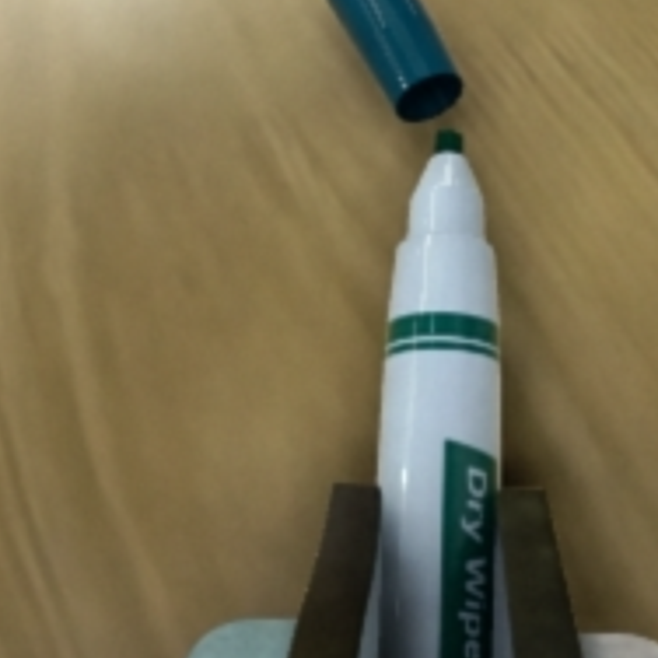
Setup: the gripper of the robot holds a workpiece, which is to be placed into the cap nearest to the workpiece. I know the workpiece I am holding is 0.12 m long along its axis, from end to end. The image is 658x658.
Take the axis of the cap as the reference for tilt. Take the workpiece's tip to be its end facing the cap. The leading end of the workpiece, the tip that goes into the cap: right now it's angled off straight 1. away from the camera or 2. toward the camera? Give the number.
1
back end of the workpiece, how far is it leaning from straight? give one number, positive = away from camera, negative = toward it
-8°
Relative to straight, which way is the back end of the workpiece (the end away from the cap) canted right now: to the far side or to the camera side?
Camera side
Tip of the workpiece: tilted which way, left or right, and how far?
25° to the right
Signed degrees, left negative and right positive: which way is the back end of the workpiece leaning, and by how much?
-25°
